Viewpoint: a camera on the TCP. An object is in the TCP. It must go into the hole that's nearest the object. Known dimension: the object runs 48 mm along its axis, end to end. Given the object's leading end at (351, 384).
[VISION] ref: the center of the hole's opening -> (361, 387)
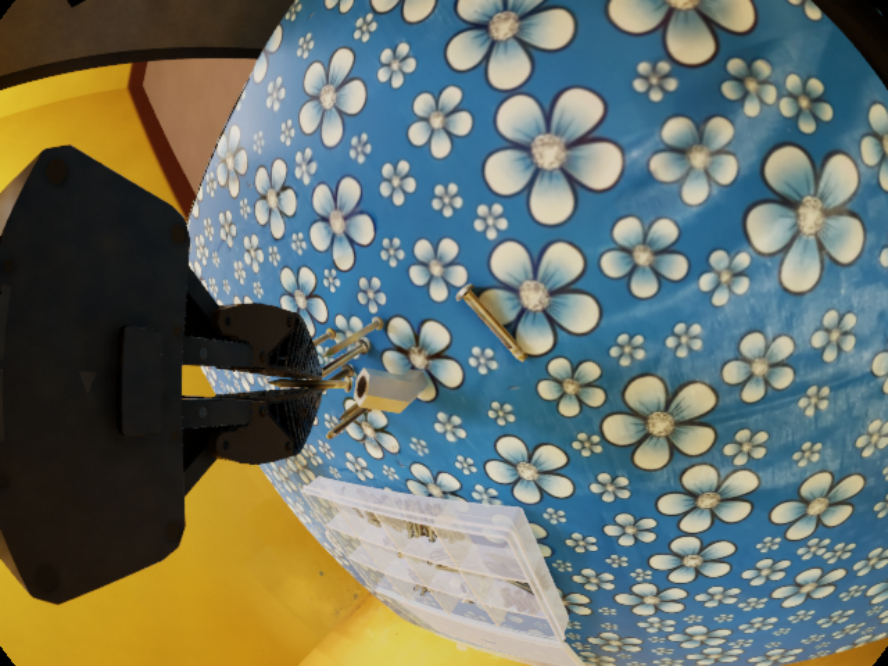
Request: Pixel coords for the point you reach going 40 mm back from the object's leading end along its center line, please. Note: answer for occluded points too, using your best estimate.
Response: (282, 383)

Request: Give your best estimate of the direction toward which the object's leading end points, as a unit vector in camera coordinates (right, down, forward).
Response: [0.83, 0.07, 0.55]

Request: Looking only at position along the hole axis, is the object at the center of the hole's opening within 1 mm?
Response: No

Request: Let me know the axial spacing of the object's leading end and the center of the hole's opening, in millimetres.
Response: 7.8 mm

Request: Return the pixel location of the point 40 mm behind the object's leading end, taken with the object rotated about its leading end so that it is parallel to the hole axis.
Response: (283, 371)

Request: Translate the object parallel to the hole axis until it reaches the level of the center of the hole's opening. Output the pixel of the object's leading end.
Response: (363, 386)

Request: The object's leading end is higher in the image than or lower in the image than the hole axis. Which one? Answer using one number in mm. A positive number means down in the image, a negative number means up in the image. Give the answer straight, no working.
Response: -0.3

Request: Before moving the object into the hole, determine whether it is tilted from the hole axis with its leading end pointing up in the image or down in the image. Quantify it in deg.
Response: Up, 9 degrees

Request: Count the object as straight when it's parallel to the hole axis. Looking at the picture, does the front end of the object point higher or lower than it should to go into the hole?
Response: higher
